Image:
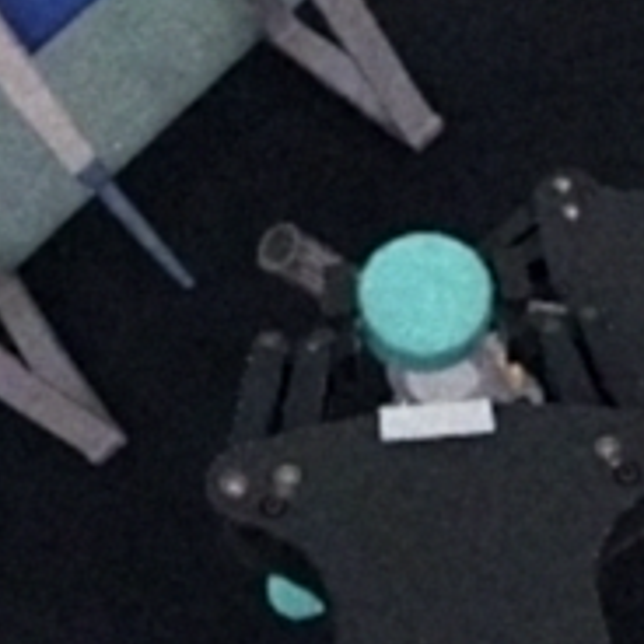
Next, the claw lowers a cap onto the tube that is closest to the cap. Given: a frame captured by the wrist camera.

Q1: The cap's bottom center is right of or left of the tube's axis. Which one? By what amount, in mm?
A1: right, 2 mm
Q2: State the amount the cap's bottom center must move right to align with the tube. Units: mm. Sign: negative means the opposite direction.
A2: -2
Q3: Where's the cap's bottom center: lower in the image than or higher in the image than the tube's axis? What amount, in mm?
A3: higher, 7 mm
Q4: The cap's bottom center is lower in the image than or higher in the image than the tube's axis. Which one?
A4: higher
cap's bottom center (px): (424, 311)
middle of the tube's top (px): (436, 361)
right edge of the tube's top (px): (487, 355)
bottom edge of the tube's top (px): (437, 409)
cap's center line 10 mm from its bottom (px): (424, 297)
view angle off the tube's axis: 22°
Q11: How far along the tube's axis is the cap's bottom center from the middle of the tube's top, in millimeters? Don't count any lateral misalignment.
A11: Unclear at this size: roughly 10 to 34 mm. A closer look would help.
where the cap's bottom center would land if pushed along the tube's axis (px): (442, 336)
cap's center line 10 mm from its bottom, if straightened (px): (414, 297)
